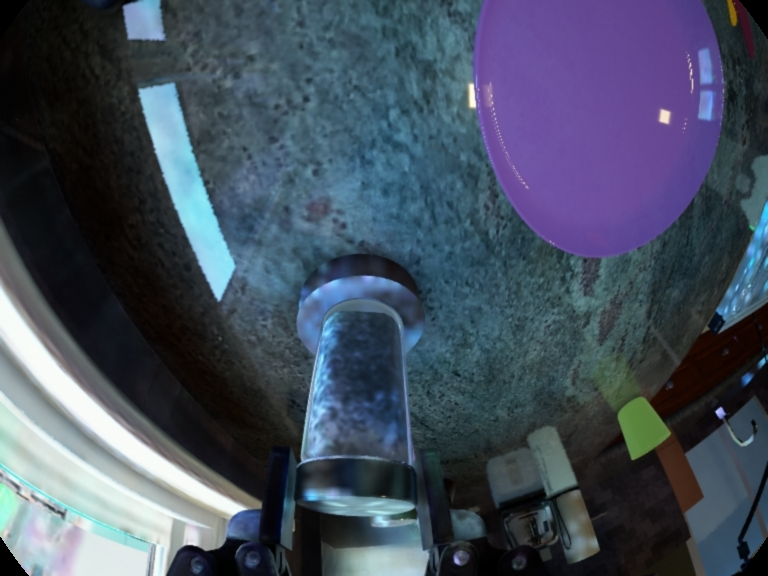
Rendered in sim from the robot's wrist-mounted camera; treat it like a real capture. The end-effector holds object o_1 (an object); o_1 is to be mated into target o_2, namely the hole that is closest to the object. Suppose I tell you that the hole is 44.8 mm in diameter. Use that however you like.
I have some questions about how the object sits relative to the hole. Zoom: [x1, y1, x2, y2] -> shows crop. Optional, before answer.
[180, 196, 560, 576]
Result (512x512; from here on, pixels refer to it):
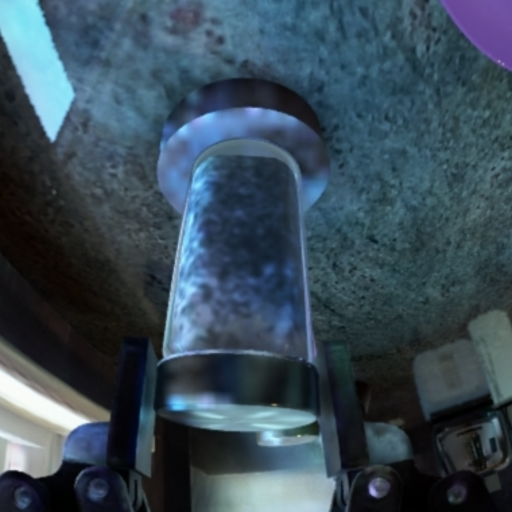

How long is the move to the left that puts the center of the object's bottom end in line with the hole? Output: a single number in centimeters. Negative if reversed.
0.06

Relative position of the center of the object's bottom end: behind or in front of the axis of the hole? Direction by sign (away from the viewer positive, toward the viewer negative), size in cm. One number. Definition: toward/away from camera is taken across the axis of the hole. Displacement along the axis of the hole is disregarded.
-0.67

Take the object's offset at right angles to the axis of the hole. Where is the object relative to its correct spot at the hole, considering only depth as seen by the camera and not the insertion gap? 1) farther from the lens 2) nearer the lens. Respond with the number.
2

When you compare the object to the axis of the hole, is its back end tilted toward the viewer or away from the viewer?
away

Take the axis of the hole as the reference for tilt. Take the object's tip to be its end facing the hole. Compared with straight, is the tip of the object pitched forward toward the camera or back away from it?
The tip is pitched forward toward the camera.

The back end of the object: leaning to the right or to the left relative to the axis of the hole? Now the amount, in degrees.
5 degrees left
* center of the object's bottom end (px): (245, 174)
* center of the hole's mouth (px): (244, 179)
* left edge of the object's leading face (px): (192, 174)
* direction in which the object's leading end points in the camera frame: [-0.01, -0.64, 0.77]
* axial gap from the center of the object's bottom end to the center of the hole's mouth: 0.41 cm
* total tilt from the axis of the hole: 5 degrees
